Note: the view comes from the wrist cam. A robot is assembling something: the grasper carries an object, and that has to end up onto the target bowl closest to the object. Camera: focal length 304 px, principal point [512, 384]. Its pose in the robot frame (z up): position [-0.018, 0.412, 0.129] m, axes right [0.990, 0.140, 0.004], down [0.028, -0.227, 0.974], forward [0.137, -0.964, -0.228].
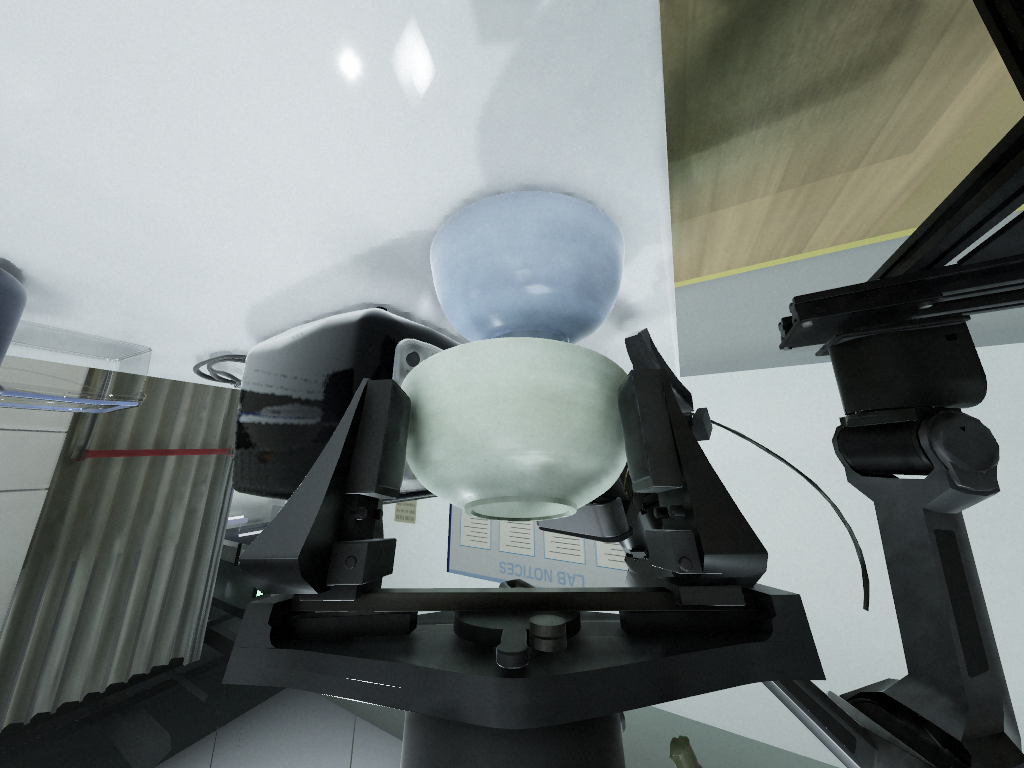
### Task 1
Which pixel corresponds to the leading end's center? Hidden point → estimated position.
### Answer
[517, 409]
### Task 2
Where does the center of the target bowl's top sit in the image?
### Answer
[527, 346]
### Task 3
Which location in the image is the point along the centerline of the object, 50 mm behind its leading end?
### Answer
[518, 498]
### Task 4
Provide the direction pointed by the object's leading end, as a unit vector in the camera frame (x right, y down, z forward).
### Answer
[-0.01, -0.84, 0.54]
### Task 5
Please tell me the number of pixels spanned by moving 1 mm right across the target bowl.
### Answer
1.5
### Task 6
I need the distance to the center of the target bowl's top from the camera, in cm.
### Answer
20.5 cm
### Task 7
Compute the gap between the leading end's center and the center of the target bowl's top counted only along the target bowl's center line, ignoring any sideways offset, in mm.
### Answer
44.9 mm
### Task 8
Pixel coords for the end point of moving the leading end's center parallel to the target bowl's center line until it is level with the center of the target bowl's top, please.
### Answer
[516, 338]
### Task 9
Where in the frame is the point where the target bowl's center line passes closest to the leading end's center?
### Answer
[528, 413]
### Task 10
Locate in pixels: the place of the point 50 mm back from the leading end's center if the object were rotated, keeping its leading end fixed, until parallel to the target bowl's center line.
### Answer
[517, 500]
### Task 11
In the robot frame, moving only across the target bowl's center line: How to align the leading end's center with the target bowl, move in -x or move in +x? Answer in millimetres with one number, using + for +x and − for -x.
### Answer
9.7
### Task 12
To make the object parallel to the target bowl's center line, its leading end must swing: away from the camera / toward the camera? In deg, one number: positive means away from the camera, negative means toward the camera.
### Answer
-19
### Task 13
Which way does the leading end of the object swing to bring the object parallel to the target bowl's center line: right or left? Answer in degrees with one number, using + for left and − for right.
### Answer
-1
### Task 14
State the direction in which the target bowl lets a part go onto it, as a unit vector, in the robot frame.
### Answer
[0.00, 0.00, -1.00]
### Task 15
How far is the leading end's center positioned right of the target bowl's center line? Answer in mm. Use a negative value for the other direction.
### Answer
-7.2
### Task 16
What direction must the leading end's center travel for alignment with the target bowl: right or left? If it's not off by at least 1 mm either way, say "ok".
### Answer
right
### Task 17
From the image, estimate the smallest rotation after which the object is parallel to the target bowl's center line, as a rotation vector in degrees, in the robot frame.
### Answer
[19, 3, 0]
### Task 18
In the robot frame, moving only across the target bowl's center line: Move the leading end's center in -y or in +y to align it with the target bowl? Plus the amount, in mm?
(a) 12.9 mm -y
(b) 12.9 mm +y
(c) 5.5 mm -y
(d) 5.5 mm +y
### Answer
a
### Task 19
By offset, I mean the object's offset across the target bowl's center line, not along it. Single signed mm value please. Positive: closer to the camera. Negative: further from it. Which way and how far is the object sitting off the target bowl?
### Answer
14.4
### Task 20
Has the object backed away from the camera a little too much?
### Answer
No
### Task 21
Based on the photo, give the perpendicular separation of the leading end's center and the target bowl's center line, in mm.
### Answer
16.1 mm
